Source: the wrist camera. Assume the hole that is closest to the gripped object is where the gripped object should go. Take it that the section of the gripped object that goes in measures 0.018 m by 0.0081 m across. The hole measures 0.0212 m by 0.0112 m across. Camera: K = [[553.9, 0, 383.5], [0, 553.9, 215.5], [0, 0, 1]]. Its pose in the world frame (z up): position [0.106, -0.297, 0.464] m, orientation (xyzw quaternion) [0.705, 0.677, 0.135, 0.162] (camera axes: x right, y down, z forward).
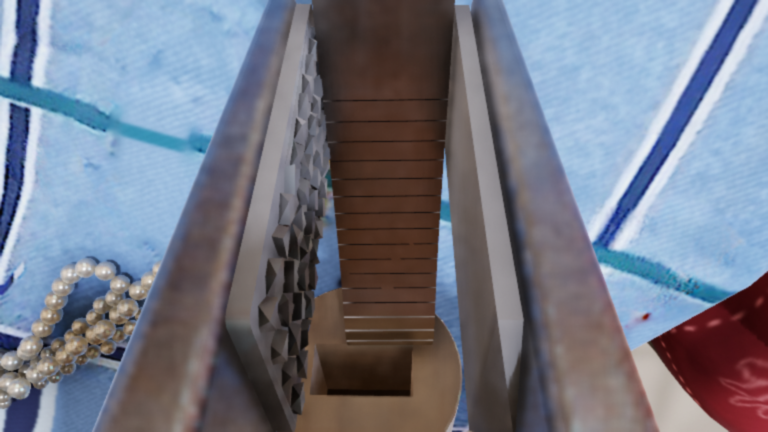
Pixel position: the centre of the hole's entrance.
[362, 369]
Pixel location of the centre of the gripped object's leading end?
[390, 340]
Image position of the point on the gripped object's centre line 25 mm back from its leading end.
[388, 255]
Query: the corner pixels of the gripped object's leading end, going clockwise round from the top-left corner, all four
[349, 332], [430, 331], [432, 348], [347, 349]
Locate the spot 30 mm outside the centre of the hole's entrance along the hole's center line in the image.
[353, 298]
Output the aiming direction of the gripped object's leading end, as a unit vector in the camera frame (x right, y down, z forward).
[0.02, 0.78, 0.63]
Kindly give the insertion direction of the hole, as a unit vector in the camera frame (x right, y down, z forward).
[0.02, 0.61, 0.79]
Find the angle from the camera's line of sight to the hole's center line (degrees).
22
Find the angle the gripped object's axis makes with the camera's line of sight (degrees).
39
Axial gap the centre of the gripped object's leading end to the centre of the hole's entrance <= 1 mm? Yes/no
Yes
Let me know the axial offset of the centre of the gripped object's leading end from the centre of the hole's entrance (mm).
0.1
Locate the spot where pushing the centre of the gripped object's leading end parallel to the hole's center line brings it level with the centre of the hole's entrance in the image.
[390, 340]
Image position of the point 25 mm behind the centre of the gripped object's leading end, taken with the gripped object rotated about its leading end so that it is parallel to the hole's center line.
[388, 280]
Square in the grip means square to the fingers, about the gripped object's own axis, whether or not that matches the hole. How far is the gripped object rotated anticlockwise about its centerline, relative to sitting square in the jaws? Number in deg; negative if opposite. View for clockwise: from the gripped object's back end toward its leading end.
1
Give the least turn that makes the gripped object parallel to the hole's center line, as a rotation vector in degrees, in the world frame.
[0, 13, 0]
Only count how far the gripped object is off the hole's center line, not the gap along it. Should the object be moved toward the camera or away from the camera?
toward the camera
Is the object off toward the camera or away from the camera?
away from the camera
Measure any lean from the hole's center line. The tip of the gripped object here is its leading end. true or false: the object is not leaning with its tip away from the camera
true
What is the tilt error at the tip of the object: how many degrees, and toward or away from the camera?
13° toward the camera
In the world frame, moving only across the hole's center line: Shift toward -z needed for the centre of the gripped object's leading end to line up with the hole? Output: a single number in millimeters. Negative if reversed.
-5.8
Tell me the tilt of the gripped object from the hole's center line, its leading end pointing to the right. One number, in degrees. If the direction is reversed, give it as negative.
-1
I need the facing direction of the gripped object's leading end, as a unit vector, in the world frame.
[0.97, -0.03, -0.25]
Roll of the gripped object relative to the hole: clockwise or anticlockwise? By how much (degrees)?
1 deg anticlockwise
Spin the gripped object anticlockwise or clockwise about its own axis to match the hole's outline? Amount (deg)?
1 deg clockwise
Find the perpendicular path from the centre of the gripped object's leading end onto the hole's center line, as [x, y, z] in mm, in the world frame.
[2.9, -5.8, 5.8]
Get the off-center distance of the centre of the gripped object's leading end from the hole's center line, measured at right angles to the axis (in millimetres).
8.7
